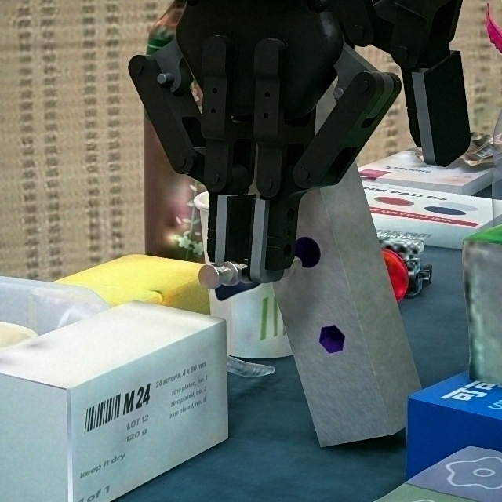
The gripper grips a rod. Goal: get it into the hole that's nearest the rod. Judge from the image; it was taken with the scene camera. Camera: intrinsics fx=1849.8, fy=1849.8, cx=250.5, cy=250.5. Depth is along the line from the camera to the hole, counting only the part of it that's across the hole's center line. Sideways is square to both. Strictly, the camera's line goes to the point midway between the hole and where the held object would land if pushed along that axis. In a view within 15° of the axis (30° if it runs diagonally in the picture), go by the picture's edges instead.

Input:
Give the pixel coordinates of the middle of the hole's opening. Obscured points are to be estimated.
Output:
(306,252)
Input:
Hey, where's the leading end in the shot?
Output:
(296,263)
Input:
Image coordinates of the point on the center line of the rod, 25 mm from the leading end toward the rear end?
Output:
(270,267)
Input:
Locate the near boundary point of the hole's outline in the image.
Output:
(318,247)
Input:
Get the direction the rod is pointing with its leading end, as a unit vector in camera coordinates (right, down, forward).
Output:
[0.51, -0.07, 0.86]
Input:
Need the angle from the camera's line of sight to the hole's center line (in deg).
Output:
31°
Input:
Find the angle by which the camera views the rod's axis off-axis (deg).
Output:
30°
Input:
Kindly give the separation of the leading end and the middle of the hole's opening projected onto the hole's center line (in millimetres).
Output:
8.4 mm
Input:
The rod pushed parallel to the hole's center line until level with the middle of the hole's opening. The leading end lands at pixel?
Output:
(305,259)
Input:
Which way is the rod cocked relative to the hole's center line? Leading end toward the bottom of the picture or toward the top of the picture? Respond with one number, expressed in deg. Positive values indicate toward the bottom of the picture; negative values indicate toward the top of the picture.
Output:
+7
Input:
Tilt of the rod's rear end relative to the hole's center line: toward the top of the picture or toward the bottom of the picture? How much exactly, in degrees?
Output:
up, 7°
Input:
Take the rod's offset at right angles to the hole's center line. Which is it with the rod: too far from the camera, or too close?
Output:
Too far from the camera, 2.3 mm.
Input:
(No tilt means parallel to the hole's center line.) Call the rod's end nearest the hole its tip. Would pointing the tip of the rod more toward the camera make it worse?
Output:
No
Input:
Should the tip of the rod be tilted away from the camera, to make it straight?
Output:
No
